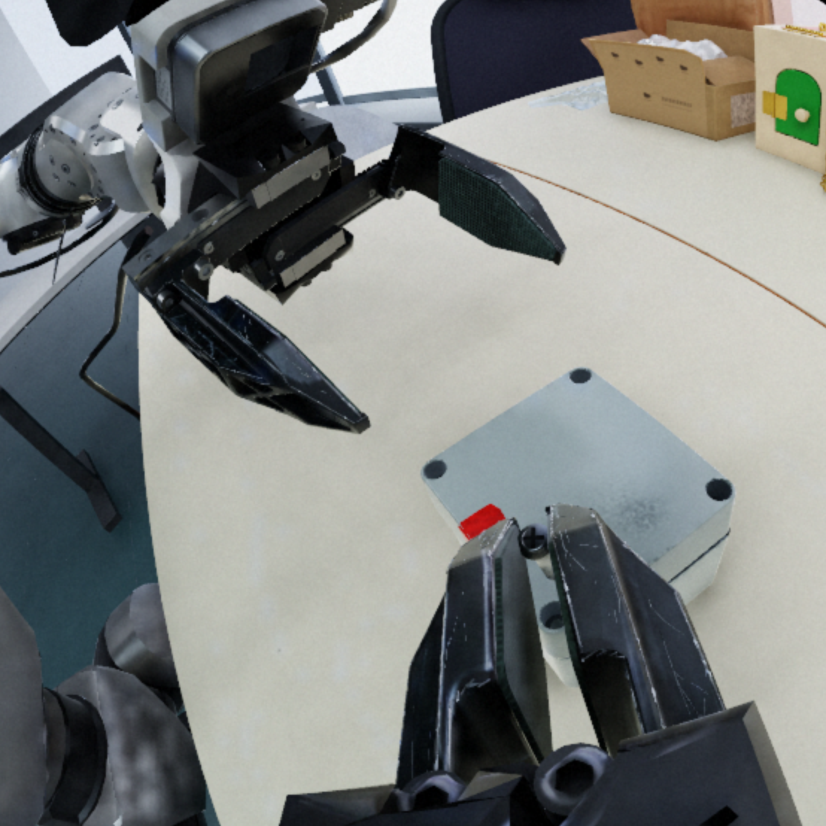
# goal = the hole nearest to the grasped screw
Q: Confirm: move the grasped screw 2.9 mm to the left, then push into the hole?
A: No. Swing the grasped screw's back end 6 degrees to the right and 9 degrees away from the viewer, pivoting on its bottom. Then make that move, and push it straight in.
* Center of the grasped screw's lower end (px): (554, 572)
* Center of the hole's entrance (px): (554, 614)
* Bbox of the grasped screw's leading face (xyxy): [545, 564, 563, 581]
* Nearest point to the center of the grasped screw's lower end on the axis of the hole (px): (541, 572)
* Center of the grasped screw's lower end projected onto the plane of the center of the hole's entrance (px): (565, 615)
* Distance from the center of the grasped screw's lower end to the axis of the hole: 3.1 mm
